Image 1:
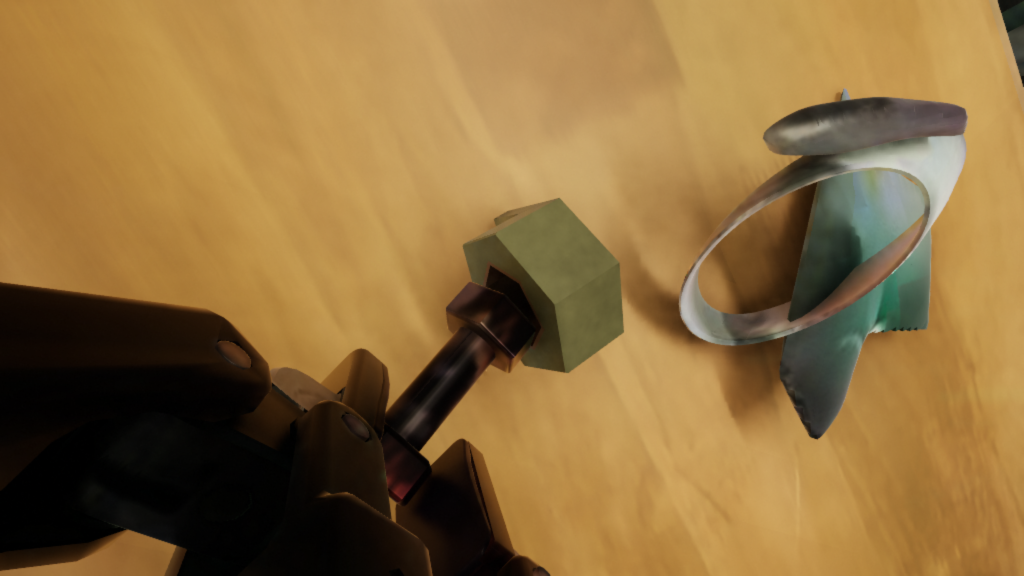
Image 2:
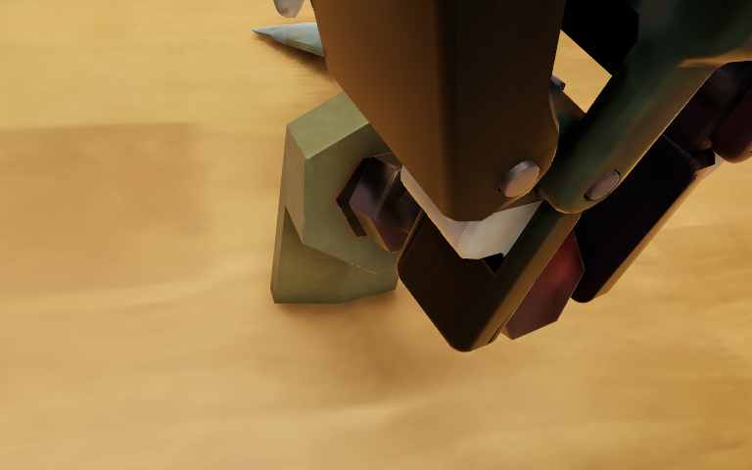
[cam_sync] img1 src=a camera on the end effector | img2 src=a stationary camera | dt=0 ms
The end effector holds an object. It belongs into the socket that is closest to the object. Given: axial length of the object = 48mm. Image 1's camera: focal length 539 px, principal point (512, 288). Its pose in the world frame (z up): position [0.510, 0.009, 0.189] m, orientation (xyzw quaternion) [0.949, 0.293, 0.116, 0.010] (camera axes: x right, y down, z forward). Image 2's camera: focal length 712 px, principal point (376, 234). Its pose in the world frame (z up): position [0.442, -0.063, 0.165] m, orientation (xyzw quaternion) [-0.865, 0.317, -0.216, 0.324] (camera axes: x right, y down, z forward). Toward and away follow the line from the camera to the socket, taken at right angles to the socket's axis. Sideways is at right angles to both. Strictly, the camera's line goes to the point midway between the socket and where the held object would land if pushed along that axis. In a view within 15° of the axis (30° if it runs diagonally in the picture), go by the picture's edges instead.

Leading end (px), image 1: (503, 311)
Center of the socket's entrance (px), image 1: (511, 306)
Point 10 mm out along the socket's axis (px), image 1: (479, 326)
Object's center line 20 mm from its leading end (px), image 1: (451, 373)
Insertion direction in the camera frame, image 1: [0.78, -0.48, 0.40]
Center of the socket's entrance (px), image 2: (384, 196)
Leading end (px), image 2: (388, 190)
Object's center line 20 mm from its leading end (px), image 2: (444, 225)
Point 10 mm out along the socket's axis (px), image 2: (398, 217)
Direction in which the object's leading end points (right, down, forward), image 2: [-0.57, -0.40, 0.72]
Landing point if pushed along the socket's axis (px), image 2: (382, 183)
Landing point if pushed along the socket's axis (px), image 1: (516, 303)

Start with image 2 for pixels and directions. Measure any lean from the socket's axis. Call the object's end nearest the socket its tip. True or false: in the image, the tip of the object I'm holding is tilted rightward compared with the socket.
False

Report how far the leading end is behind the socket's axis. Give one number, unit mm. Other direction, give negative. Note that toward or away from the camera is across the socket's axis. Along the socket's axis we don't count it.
-3.4

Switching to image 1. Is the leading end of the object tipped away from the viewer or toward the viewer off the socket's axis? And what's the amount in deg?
0 deg
